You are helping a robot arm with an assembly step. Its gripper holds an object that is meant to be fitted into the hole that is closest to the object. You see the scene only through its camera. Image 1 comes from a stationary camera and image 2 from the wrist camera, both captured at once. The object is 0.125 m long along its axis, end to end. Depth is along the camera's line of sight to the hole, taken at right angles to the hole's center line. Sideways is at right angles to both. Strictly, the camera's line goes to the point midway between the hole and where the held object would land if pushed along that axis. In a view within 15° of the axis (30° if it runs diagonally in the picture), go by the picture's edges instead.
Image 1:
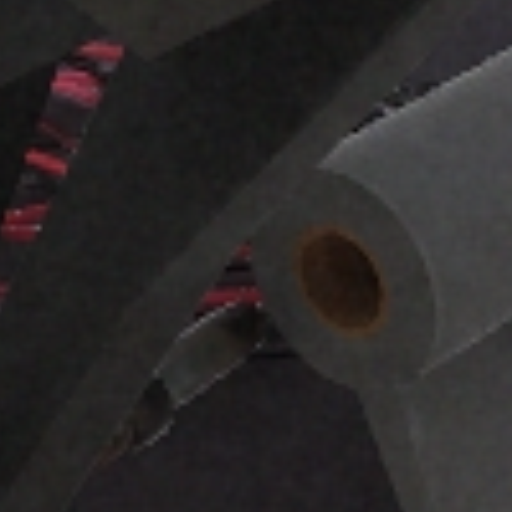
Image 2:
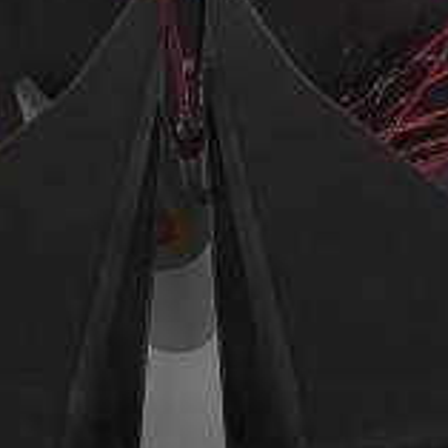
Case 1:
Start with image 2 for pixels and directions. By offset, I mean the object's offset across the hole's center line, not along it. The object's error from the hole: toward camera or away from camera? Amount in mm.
Away from camera, 6.5 mm.
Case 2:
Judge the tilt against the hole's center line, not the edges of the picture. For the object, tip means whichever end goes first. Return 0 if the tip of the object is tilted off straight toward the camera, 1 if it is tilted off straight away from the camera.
0
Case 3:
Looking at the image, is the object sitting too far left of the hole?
No
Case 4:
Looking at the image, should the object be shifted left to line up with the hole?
Yes
